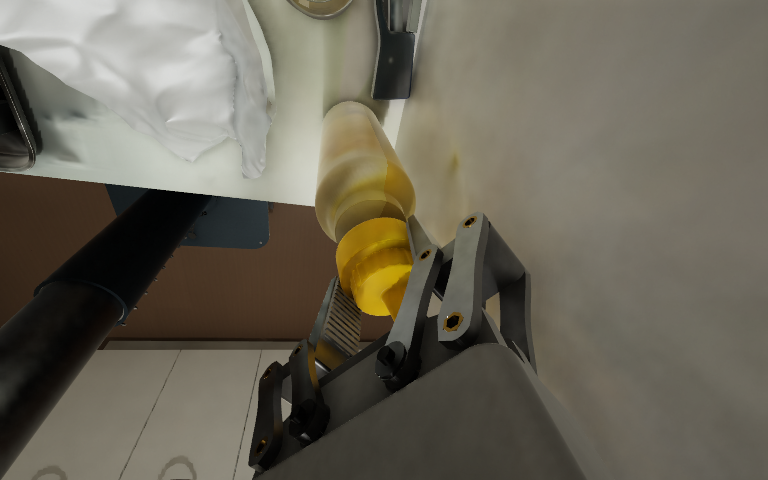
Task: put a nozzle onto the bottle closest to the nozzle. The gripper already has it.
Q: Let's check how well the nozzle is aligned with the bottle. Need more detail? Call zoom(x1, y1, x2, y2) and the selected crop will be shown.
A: zoom(310, 160, 480, 330)
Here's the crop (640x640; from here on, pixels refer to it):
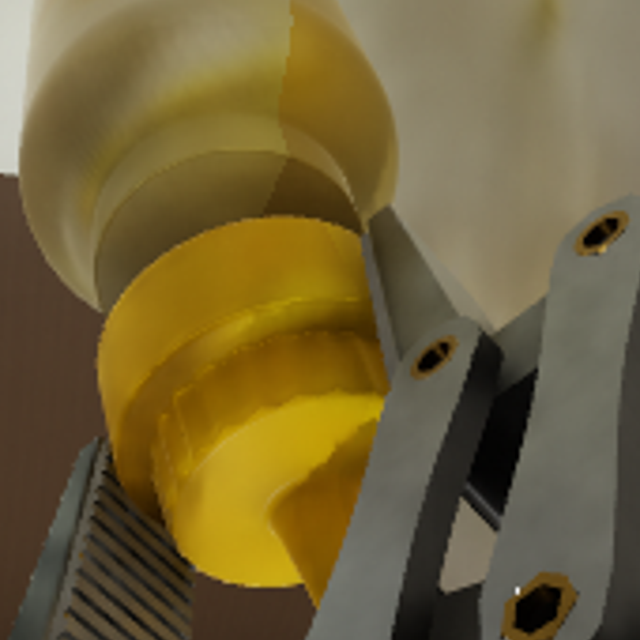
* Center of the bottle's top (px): (233, 272)
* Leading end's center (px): (255, 346)
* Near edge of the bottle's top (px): (207, 151)
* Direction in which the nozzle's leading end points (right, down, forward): [-0.25, -0.62, 0.74]
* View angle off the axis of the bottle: 34 degrees
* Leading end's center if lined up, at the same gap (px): (244, 331)
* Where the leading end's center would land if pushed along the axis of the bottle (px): (243, 288)
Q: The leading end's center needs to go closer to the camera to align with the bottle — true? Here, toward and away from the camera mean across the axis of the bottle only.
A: Yes
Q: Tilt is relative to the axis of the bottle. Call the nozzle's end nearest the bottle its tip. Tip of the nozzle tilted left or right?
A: Left
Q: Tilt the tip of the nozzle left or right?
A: Right
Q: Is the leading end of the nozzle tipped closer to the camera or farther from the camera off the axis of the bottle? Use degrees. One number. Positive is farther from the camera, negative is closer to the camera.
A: -5
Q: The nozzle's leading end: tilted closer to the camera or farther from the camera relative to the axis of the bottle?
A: Closer
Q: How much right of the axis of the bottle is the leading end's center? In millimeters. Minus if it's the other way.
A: 1.3
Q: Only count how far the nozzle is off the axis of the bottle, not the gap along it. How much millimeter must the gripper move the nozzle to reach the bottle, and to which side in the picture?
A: 1.3 mm to the left
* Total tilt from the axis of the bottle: 8 degrees
